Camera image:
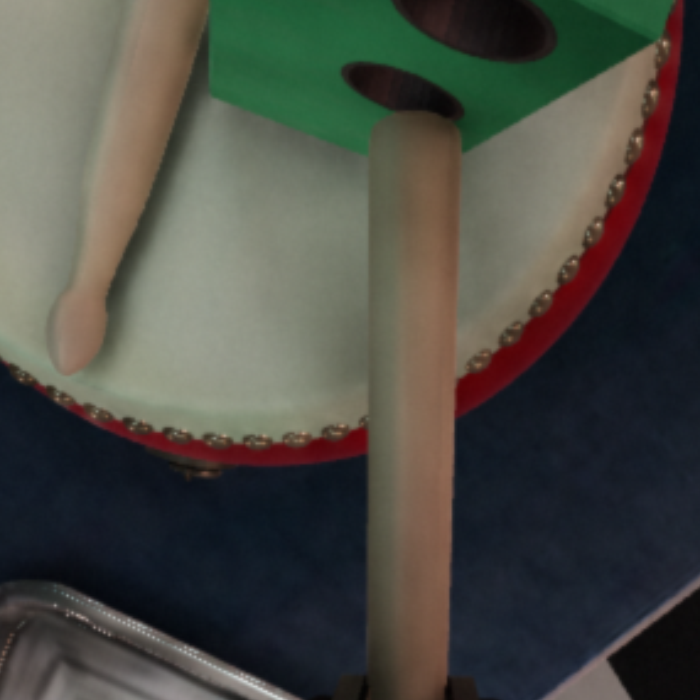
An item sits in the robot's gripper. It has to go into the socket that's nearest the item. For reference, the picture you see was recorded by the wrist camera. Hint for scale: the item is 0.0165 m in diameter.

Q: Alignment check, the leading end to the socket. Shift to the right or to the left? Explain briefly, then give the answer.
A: Leading end at [415, 120], socket at [402, 94]
Gap along the axis ≈ 2.4 mm
Pushed straight in, it lands at [419, 106]
Its miss has a component of 18.9 px to the right
Scale that way ≈ 5.88 px/mm
Offset = 18.9 / 5.88 = 3.2 mm
=> Left
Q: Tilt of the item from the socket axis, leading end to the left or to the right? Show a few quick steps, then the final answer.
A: Leading end at [415, 120]
50 mm back along its center line: [411, 409]
If it were straight, that would be at [344, 398]
The difference has a component of 66.1 px to the right
At about 5.24 px/mm, that's 66.1 / 5.24 = 12.6 mm
Its rear end leans asin(12.6 / 50) = 15° that way, so its leading end points to the left
=> Left
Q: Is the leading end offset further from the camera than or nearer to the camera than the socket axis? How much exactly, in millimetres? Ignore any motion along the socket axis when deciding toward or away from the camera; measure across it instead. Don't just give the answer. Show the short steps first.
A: Leading end at [415, 120], socket at [402, 94]
Gap along the axis ≈ 2.4 mm
Pushed straight in, it lands at [419, 106]
Its miss has a component of 5.9 px further from the camera
Scale that way ≈ 1.88 px/mm
Offset = 5.9 / 1.88 = 3.1 mm
=> Further, 3.1 mm
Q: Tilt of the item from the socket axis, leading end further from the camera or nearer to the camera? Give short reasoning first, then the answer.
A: If it were straight, the item would be seen about 75° from end-on
It's seen about 72° from end-on
Its rear end leans 75 - 72 = 3° nearer to the camera, so its leading end points further from the camera
=> Further
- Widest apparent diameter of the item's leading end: 84 px
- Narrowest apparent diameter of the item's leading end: 30 px
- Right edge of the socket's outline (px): [456, 113]
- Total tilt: 15°
